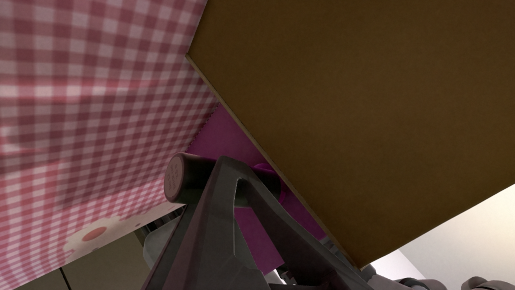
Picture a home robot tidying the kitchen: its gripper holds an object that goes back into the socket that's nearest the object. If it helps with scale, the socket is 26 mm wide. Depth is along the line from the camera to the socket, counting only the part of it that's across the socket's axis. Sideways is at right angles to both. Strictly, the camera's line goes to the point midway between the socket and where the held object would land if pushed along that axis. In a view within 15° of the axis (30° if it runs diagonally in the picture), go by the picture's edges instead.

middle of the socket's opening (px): (265, 185)
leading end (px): (267, 189)
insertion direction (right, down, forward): [0.55, -0.14, 0.82]
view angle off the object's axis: 47°
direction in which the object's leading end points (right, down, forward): [0.75, 0.21, 0.63]
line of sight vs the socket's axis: 36°
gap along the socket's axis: 5 mm
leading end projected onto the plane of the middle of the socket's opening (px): (272, 186)
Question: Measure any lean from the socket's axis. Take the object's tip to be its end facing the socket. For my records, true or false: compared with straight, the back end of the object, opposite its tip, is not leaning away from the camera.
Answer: False
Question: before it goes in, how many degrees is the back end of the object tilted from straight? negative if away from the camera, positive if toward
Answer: -5°
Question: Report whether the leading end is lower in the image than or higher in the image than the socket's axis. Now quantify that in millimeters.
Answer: lower, 2 mm
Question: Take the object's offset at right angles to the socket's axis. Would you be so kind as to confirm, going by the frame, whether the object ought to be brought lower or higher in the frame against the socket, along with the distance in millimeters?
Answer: Higher, 2 mm
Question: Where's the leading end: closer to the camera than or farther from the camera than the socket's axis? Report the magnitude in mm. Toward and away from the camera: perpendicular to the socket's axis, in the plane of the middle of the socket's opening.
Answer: closer, 4 mm
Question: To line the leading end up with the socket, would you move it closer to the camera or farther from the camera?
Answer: farther
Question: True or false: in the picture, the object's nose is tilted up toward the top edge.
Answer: False
